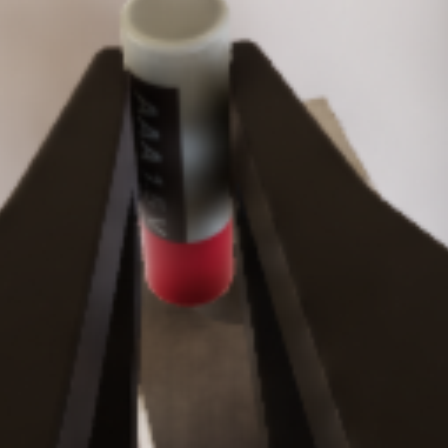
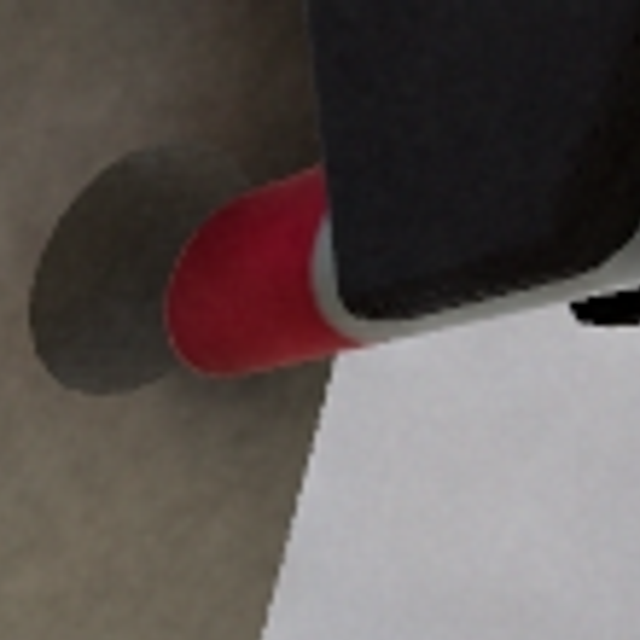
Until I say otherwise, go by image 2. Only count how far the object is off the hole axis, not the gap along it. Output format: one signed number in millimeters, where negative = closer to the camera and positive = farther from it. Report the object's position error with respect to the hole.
6.0
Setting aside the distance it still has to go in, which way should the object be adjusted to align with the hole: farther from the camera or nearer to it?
Nearer
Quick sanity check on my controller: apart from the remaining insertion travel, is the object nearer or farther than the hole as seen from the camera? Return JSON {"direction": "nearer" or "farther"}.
{"direction": "farther"}
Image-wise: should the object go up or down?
Up
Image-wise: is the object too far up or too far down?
Too far down
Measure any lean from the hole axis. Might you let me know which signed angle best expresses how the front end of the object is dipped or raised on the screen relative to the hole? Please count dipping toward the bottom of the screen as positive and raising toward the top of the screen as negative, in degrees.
+8°
